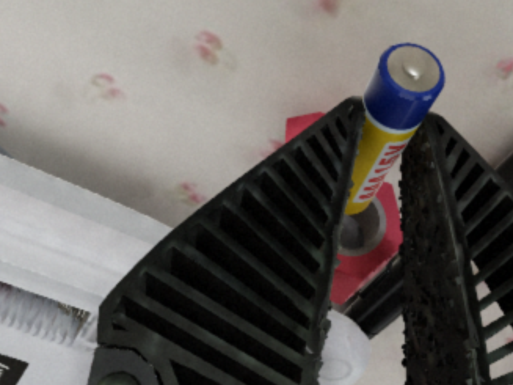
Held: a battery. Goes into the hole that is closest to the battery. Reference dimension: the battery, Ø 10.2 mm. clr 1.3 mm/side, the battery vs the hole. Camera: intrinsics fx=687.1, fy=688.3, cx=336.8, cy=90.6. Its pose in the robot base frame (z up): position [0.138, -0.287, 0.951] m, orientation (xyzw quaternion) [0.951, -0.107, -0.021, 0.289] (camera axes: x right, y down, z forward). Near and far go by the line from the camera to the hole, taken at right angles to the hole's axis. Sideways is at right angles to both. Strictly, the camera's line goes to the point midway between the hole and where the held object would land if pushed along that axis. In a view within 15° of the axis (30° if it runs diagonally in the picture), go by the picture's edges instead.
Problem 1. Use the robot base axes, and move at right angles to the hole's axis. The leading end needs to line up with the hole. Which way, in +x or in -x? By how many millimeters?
+x, 2 mm
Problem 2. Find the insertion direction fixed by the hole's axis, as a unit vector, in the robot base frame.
[-0.37, -0.82, -0.44]
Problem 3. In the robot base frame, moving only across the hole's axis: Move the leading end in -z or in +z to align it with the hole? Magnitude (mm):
+z, 2 mm
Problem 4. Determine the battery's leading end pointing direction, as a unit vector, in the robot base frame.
[-0.39, -0.83, -0.39]
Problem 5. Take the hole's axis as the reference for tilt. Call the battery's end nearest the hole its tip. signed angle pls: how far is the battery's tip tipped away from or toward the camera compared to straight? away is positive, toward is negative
-3°
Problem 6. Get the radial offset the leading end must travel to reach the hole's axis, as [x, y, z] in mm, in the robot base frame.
[2.0, -2.1, 2.1]
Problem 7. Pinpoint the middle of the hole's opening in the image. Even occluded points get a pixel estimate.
(349, 218)
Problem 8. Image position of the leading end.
(345, 191)
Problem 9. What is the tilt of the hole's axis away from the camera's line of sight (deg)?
23°
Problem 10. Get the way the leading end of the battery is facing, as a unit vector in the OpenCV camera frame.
[-0.22, 0.53, 0.82]
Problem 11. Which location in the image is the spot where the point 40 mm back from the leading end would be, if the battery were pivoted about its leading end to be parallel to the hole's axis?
(401, 92)
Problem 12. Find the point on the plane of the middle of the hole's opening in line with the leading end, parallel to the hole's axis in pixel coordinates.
(337, 206)
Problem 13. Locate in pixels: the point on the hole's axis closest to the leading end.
(358, 205)
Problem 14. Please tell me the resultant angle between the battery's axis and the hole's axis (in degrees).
3°
